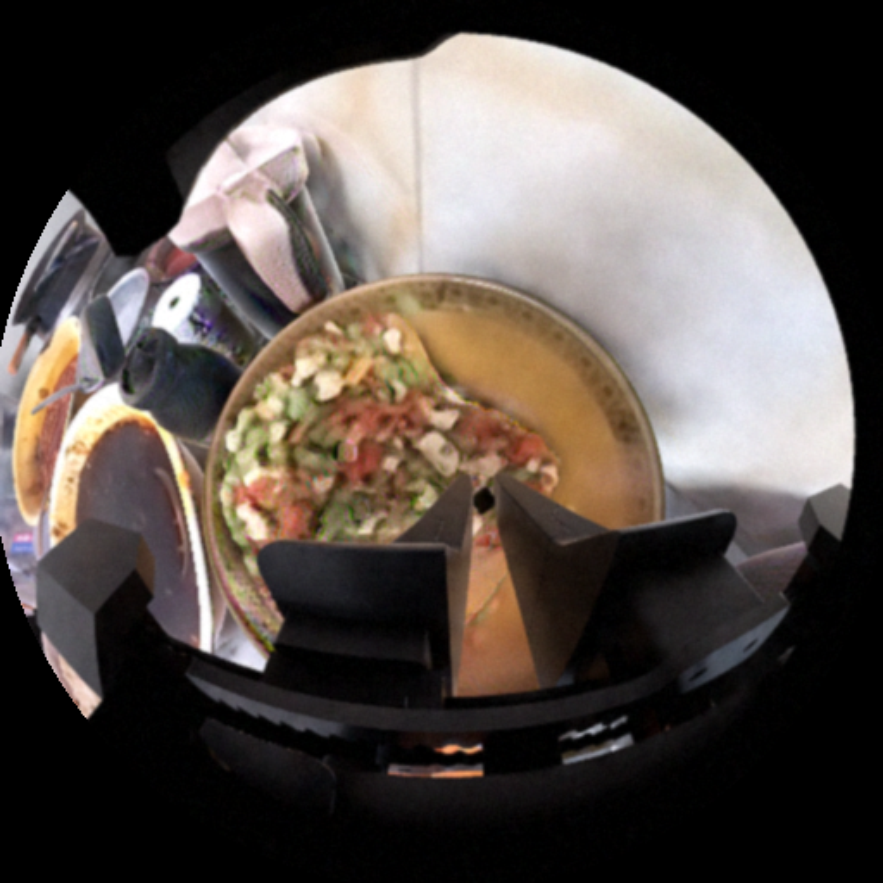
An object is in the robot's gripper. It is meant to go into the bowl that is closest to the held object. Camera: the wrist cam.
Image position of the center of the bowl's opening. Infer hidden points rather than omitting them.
[427, 499]
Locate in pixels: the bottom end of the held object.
[481, 498]
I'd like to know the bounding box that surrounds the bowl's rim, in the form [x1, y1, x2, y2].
[209, 279, 653, 719]
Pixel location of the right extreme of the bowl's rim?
[654, 490]
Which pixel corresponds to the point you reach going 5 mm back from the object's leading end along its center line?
[483, 500]
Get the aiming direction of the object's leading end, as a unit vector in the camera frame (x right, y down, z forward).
[-0.02, 0.05, 1.00]
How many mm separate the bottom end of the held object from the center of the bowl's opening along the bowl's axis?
Can't tell exactly when looking along the axis: probably 0 to 7 mm. A side view would help.
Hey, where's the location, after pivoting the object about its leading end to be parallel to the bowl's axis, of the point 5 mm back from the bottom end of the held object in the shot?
[483, 498]
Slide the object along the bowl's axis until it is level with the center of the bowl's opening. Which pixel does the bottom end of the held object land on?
[481, 498]
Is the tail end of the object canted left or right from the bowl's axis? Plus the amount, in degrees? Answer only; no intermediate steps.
0°
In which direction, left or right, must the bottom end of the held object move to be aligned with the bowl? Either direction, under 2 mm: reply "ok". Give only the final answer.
Left
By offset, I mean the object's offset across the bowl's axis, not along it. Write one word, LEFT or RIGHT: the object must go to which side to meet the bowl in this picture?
LEFT
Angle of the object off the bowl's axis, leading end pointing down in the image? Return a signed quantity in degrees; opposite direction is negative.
-8
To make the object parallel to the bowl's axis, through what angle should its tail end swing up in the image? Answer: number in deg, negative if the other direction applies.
8
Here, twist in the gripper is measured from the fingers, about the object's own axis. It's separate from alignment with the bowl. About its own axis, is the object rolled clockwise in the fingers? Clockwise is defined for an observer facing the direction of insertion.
No
